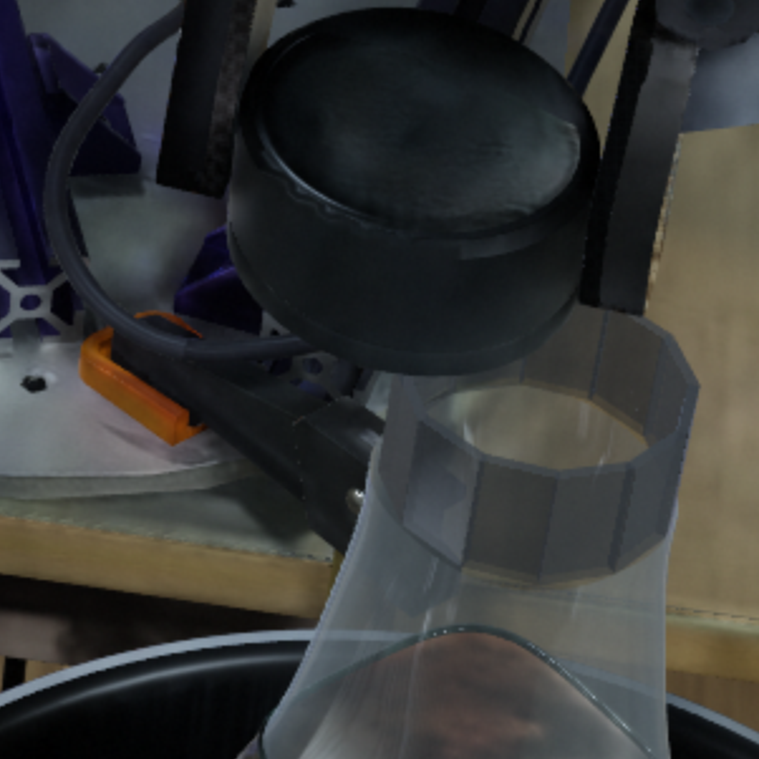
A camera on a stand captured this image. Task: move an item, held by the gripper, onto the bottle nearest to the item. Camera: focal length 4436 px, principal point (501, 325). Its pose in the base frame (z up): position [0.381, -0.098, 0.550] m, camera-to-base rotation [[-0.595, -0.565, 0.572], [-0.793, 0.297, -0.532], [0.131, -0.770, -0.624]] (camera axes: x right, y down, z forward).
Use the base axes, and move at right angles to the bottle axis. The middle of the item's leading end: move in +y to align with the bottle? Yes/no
No
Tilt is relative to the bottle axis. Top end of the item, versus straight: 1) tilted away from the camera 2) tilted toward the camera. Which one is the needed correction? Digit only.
1
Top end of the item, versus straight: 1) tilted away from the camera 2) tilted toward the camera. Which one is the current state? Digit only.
2
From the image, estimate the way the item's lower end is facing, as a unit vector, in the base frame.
[0.06, -0.05, -1.00]
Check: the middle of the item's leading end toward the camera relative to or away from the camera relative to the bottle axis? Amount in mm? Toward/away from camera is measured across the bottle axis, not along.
Toward, 4.9 mm
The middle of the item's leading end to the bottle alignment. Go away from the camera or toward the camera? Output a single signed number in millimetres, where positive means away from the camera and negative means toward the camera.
4.9
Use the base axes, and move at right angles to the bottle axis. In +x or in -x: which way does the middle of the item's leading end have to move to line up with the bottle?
-x
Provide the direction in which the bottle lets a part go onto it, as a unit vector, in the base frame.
[0.00, 0.00, -1.00]
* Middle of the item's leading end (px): (403, 253)
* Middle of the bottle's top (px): (547, 375)
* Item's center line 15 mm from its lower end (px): (419, 149)
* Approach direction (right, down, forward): [-0.13, 0.77, 0.62]
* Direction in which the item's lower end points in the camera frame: [-0.13, 0.72, 0.68]
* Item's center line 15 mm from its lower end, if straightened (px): (420, 143)
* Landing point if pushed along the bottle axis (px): (385, 377)
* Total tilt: 4°
